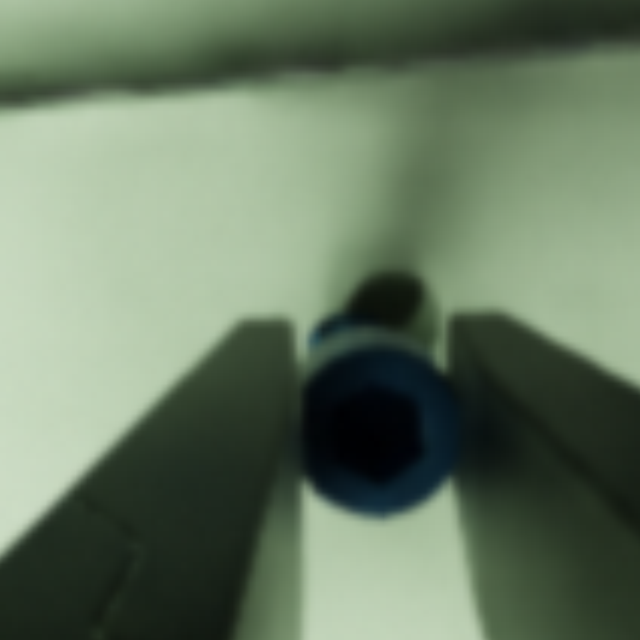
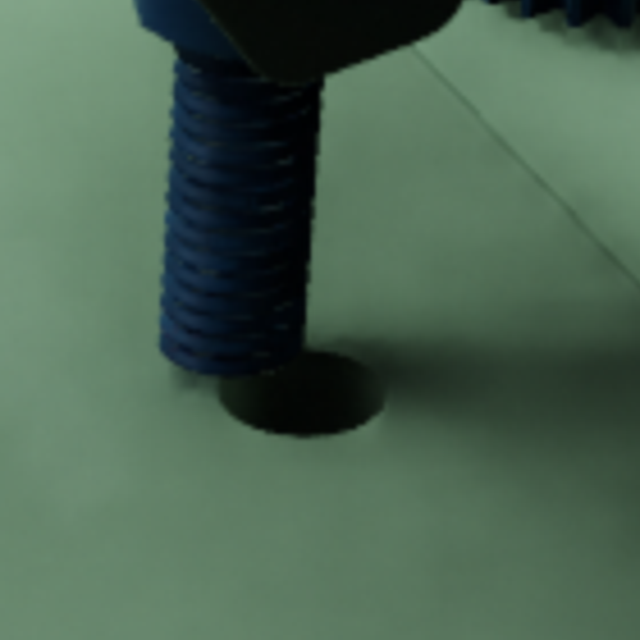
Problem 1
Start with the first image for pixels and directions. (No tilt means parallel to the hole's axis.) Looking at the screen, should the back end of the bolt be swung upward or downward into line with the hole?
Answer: downward
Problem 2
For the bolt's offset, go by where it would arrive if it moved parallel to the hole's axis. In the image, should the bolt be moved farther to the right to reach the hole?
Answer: Yes
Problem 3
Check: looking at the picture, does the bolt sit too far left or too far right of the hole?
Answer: Too far left
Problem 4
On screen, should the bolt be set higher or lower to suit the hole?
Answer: higher
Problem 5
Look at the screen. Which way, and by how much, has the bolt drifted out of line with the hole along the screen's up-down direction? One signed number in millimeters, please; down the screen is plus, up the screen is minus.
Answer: +2.8 mm
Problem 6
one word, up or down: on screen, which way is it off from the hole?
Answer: down
